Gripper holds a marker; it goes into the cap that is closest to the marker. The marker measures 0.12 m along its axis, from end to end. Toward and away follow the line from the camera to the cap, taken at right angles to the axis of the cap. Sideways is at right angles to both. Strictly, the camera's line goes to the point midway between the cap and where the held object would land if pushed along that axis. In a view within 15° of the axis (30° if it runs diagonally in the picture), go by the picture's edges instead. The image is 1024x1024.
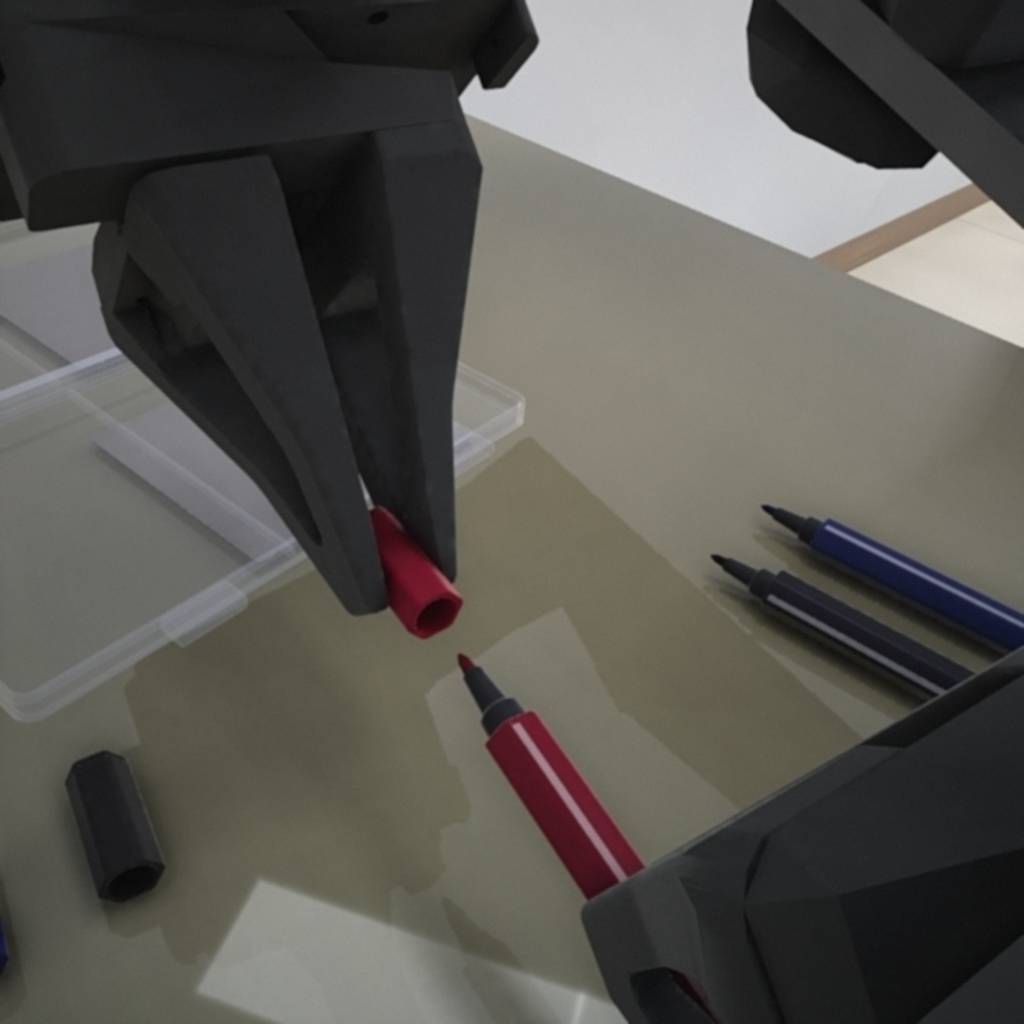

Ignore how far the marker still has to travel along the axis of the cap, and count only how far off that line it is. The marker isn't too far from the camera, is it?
Yes, it is.
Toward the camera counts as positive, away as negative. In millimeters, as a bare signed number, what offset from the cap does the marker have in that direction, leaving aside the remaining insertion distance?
-2.3
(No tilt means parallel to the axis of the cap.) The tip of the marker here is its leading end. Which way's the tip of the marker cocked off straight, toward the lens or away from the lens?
Toward
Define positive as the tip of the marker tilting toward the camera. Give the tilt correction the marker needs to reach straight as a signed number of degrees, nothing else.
-5
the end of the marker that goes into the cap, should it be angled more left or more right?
left
